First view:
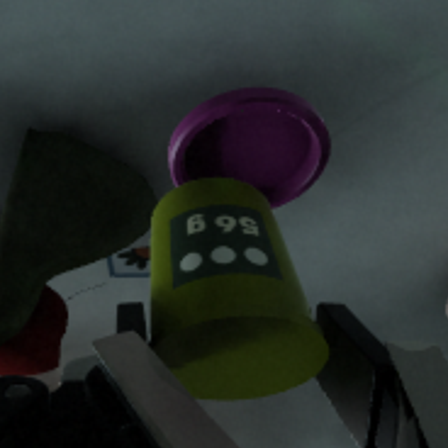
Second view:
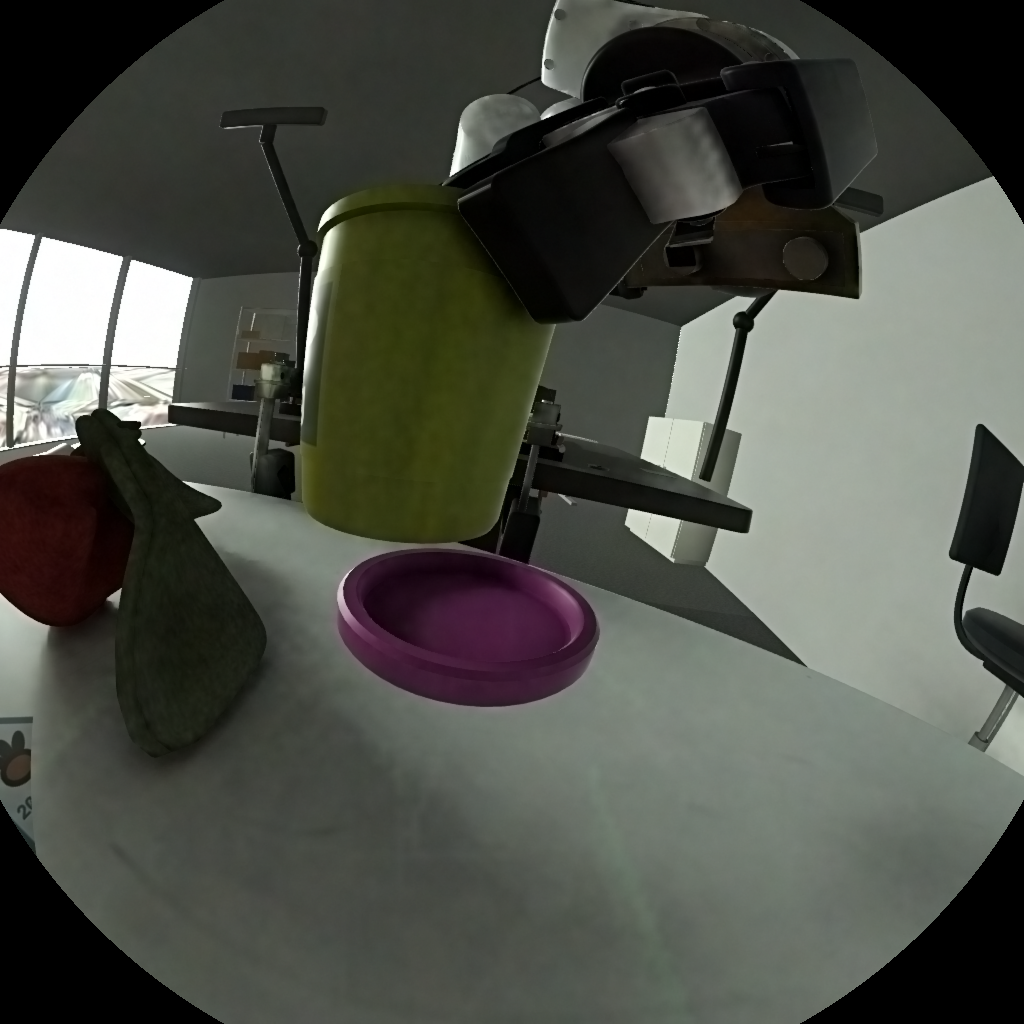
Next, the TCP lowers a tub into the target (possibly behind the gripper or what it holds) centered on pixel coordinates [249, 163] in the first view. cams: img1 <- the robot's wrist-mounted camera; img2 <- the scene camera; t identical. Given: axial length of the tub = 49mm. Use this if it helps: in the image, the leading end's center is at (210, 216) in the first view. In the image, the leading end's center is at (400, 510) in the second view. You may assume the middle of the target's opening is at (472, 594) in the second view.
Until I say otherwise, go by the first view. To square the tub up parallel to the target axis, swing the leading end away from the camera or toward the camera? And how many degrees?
away, 1 deg

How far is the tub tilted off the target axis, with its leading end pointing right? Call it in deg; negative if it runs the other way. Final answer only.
1

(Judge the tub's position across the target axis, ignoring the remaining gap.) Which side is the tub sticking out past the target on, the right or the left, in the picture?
left

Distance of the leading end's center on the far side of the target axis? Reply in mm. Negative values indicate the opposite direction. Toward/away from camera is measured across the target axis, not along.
7.0

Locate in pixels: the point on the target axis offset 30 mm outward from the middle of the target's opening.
(265, 237)

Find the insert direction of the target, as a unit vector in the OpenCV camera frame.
[-0.01, -0.74, 0.67]

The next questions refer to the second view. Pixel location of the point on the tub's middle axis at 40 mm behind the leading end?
(432, 296)

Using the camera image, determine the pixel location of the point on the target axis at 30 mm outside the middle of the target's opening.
(500, 435)

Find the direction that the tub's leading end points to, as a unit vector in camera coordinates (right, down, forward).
[-0.17, 0.96, 0.23]

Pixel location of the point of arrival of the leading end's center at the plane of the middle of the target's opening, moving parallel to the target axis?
(393, 573)

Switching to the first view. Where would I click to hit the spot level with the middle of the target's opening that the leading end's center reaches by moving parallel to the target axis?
(206, 186)

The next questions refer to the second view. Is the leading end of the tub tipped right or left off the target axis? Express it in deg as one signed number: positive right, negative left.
1
